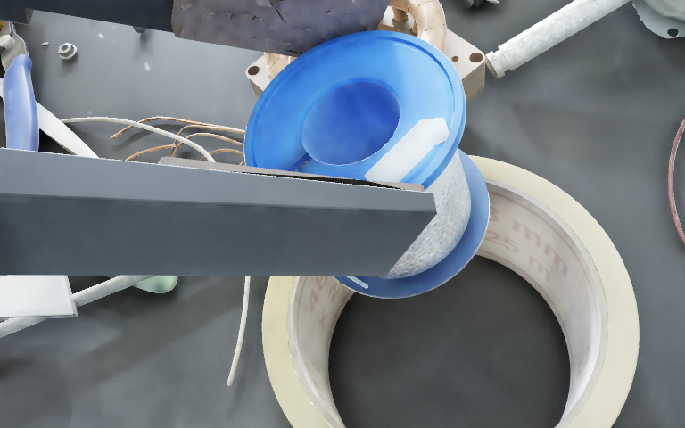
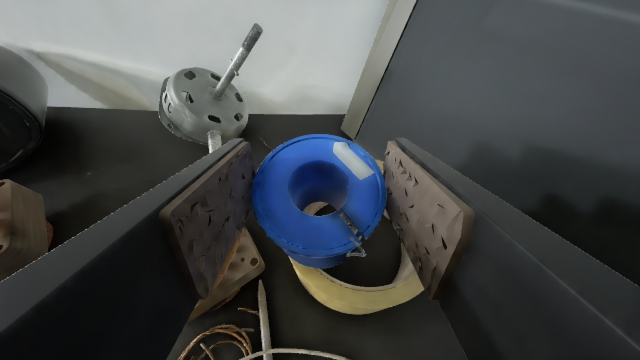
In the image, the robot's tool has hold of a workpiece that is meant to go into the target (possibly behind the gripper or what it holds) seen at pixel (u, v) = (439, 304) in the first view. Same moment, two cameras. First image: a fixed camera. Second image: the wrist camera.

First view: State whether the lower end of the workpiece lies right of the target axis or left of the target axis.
Left

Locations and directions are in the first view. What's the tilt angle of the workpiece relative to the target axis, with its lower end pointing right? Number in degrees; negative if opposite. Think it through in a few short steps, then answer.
Lower end at x=397, y=213
30 mm back along its center line: x=367, y=154
If it were straight, that would be at x=384, y=150
The difference has a component of 17.9 px left
At about 4.3 px/mm, that's 17.9 / 4.3 = 4.2 mm
Its top leans asin(4.2 / 30) = 8° that way, so its lower end points right
Final answer: 8

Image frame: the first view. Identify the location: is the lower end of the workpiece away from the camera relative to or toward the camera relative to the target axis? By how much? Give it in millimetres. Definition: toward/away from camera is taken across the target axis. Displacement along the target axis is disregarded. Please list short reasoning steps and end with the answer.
The first view: lower end at x=397, y=213, target at x=439, y=304
The second view: lower end at x=319, y=220, target at x=360, y=214
Let g be the gap along the axis, d the offset away from the first view's camera, and s the offset to the right in the first view
s ≈ -6.7 mm
In the first view it looks 25.8 mm out along the axis: 0.36 g + 0.93 d + 0.05 s = 25.8
In the second view it looks -10.6 mm out along the axis: 0.47 g - 0.36 d + 0.81 s = -10.6
Solving: g = 8.1 mm, d = 25.0 mm
Final answer: Away, 25.0 mm
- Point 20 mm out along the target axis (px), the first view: x=435, y=274
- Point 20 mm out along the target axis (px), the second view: x=366, y=198
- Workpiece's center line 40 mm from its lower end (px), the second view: x=318, y=190
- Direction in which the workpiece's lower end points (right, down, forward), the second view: [0.01, 0.47, 0.88]
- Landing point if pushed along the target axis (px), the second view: x=320, y=226
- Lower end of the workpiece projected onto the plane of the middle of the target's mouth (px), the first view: x=400, y=227
